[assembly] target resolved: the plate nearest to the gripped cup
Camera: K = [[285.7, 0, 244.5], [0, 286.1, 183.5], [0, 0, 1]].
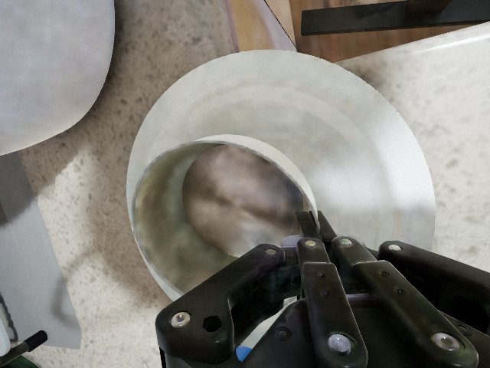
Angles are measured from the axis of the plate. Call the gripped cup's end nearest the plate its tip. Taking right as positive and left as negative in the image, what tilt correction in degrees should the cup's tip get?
3°
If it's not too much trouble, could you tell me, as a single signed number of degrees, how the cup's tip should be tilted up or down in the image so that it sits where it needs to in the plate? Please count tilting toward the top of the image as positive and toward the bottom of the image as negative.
-9°
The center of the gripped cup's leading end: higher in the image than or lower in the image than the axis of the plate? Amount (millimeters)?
Higher, 15.4 mm
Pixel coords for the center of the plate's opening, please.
(255,218)
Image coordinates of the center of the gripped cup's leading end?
(239,205)
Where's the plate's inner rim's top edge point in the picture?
(256,71)
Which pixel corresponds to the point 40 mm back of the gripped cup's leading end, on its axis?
(220,236)
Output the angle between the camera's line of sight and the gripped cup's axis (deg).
31°
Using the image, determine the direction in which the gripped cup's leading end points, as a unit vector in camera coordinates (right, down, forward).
[0.26, -0.37, 0.89]
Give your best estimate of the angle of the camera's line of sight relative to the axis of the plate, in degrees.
25°
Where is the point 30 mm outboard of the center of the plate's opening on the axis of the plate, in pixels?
(242,232)
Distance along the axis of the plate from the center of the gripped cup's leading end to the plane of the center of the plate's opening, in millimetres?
19.4 mm
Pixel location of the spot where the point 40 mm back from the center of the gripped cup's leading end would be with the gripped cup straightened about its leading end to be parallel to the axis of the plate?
(216,225)
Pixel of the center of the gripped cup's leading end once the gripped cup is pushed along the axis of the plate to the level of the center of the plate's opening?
(248,197)
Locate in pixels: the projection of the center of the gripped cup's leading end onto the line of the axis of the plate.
(247,227)
